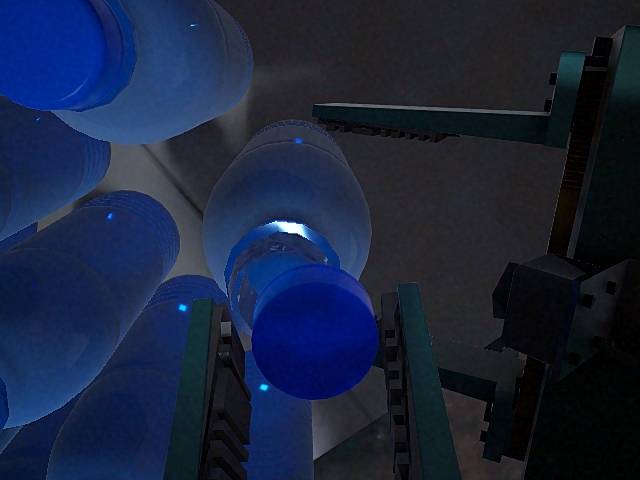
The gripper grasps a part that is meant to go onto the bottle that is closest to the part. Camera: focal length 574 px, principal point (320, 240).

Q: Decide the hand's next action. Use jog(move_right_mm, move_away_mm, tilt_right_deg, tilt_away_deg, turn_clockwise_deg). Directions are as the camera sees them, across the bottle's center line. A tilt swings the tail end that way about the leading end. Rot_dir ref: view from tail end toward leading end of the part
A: jog(-7.8, -4.6, -1, 0, 0)
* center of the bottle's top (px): (281, 300)
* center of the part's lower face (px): (313, 320)
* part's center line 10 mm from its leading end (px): (315, 338)
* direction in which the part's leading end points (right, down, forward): [-0.04, -0.28, 0.96]
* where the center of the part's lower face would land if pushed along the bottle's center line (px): (313, 318)
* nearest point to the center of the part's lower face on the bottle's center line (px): (281, 301)
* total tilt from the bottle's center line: 1°
